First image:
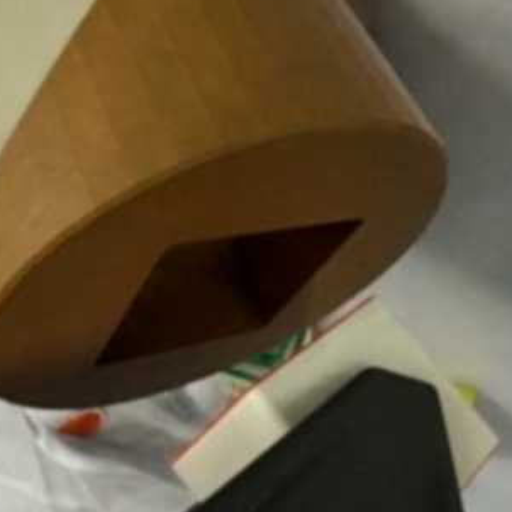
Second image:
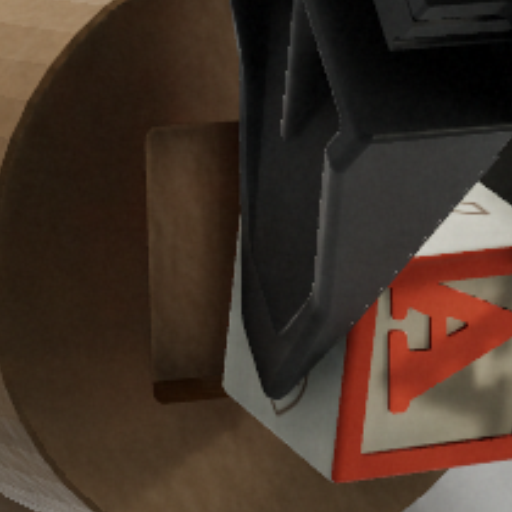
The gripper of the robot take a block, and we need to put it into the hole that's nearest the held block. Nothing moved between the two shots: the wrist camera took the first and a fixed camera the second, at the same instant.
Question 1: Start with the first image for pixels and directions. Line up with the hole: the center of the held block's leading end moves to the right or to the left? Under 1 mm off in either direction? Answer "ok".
ok
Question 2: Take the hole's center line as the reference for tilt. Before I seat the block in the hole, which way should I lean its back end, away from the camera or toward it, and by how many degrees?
Toward the camera, by 10 degrees.
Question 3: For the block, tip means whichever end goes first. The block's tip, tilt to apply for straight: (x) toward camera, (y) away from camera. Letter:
y
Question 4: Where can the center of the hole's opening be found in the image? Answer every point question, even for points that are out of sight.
(225, 295)
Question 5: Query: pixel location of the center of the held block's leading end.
(270, 379)
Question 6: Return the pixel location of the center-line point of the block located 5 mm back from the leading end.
(291, 405)
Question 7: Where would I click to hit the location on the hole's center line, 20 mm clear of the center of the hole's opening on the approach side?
(279, 406)
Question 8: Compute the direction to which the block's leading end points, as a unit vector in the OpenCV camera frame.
[-0.64, -0.76, 0.13]
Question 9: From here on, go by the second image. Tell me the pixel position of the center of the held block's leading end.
(332, 271)
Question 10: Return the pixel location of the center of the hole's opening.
(271, 255)
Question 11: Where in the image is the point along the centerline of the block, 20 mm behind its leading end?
(408, 333)
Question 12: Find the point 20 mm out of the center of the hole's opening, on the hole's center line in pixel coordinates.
(347, 271)
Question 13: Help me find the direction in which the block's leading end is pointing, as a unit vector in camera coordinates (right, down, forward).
[-0.52, -0.39, 0.76]
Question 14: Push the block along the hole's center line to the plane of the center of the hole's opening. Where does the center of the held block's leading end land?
(273, 259)
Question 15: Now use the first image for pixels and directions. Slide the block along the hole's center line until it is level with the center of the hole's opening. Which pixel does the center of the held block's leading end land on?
(228, 293)
